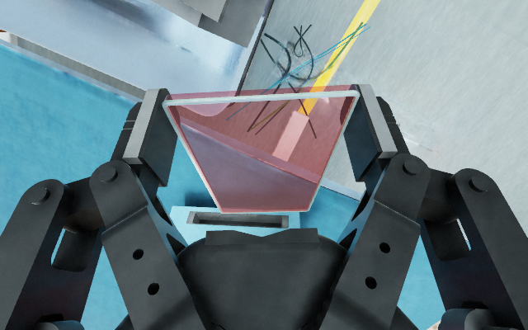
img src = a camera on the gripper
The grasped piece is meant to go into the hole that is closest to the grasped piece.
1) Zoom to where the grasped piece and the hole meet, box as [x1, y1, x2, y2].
[160, 0, 390, 230]
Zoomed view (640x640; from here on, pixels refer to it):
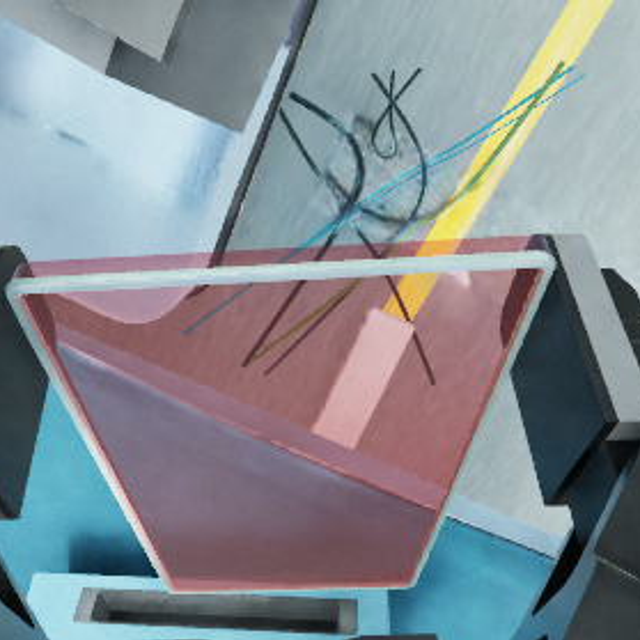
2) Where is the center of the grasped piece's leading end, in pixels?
x=292, y=583
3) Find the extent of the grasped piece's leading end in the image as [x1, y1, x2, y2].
[171, 571, 413, 596]
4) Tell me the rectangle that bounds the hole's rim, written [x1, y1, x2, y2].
[89, 589, 340, 632]
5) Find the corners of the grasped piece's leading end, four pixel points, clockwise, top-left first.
x=173, y=577, x=410, y=571, x=413, y=589, x=171, y=596
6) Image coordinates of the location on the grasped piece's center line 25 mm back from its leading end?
x=290, y=548
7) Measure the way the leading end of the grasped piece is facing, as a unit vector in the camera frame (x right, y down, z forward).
[0.02, 0.55, 0.84]
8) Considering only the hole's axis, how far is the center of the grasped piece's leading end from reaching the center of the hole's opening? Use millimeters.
13.9 mm
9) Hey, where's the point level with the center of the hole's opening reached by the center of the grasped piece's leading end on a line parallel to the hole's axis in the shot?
x=292, y=602
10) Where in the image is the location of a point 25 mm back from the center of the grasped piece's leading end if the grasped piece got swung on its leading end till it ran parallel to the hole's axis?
x=292, y=544
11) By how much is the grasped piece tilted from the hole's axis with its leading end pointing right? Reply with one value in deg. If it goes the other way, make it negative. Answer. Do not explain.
1
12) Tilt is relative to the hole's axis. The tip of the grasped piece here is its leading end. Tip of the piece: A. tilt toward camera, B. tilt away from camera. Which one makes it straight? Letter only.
A
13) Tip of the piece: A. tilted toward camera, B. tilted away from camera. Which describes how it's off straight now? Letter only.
B
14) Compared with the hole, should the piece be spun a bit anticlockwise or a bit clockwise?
clockwise
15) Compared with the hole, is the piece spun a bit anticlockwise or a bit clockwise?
anticlockwise
